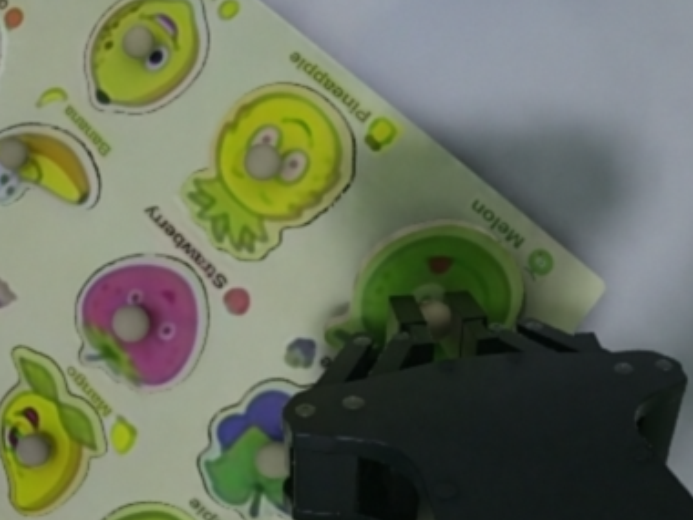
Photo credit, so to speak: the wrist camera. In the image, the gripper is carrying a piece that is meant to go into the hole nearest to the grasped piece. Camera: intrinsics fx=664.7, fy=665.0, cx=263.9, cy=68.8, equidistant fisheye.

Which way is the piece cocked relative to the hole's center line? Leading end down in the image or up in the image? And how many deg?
Up, 32°

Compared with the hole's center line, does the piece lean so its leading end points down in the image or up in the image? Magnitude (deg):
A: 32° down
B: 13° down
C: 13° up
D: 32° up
D

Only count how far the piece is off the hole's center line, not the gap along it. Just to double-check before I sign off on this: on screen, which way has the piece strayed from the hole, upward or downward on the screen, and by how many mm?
Upward, 1.8 mm

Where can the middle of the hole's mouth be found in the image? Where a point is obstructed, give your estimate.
(433, 314)

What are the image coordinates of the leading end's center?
(422, 312)

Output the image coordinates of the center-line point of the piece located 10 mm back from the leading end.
(429, 331)

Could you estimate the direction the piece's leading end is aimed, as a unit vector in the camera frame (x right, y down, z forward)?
[0.01, -0.23, 0.97]

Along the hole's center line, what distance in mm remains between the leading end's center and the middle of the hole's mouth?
Hard to tell from nearly end-on: roughly 13 to 36 mm. A side view would settle it.
